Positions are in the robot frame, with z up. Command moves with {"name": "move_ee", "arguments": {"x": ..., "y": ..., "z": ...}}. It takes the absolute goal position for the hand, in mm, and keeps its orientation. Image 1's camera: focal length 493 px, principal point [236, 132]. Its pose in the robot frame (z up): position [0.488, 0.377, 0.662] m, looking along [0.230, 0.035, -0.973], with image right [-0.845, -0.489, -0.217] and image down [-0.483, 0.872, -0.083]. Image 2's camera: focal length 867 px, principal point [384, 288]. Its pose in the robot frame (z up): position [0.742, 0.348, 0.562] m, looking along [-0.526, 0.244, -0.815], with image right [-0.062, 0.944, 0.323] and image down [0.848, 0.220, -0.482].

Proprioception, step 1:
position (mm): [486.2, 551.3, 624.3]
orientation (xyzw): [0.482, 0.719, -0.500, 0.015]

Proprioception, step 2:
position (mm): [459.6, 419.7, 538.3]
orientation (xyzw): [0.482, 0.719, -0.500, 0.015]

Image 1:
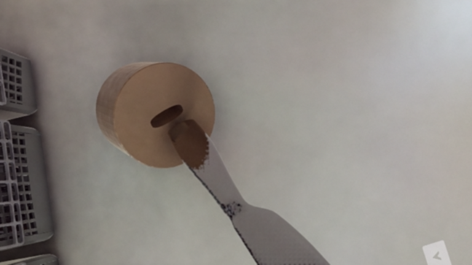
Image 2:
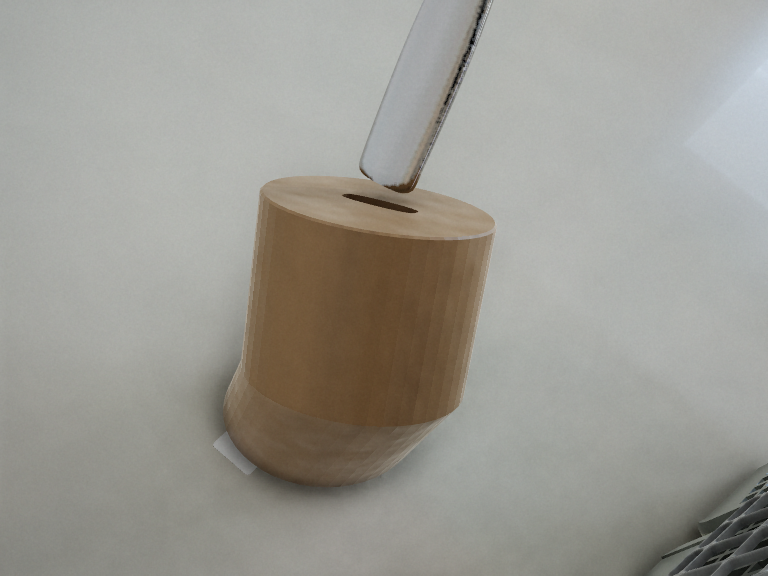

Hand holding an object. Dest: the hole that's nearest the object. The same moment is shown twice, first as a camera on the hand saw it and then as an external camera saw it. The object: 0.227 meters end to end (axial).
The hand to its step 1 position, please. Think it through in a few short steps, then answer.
Now at [459.6, 419.7, 538.3]
Move by [26.6, 131.6, 86.0]
x: 459.6 + 26.6 = 486.2
y: 419.7 + 131.6 = 551.3
z: 538.3 + 86.0 = 624.3
Answer: {"name": "move_ee", "arguments": {"x": 486.2, "y": 551.3, "z": 624.3}}
